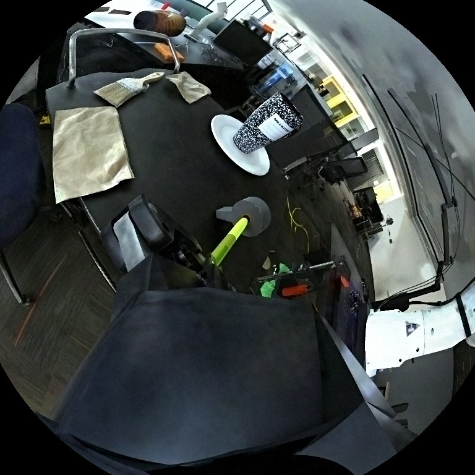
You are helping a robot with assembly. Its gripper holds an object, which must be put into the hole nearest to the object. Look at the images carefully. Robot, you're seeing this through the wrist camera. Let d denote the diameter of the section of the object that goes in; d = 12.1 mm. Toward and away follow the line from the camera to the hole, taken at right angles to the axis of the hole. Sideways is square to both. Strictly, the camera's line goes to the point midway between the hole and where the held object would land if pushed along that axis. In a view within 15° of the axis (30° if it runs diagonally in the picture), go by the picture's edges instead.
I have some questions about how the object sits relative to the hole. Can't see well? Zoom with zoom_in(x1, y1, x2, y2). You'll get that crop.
zoom_in(190, 180, 290, 280)
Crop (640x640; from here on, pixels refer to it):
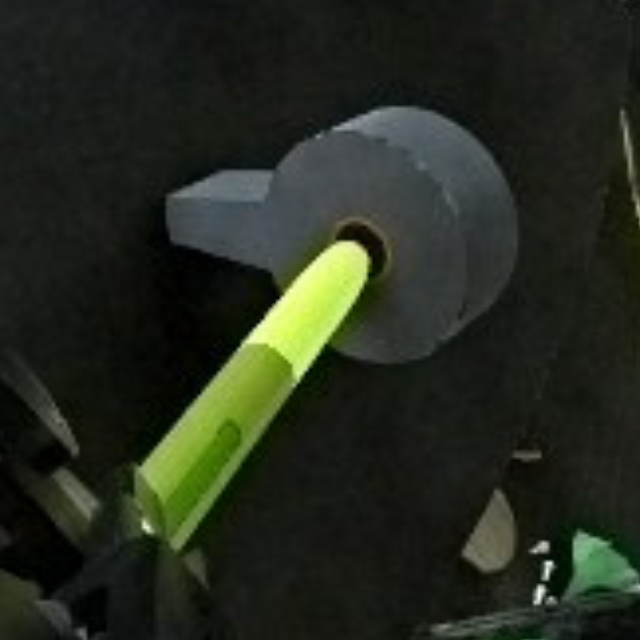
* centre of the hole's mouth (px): [360, 251]

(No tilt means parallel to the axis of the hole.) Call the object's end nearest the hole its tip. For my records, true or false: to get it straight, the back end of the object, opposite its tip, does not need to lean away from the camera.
False

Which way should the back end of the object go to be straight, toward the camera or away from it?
Away from the camera, by 10°.

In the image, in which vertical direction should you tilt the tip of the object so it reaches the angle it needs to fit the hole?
Down

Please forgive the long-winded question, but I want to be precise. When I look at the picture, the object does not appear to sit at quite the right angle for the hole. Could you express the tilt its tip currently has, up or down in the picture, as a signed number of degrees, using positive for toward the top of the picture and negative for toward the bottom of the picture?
+10°
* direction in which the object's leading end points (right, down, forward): [0.35, -0.48, 0.81]
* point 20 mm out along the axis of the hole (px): [308, 282]
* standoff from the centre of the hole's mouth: 3.4 mm
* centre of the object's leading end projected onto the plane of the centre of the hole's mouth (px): [359, 253]
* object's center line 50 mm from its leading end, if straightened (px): [207, 346]

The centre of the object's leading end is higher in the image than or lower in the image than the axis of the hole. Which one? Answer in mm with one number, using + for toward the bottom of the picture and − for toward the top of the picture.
0.3
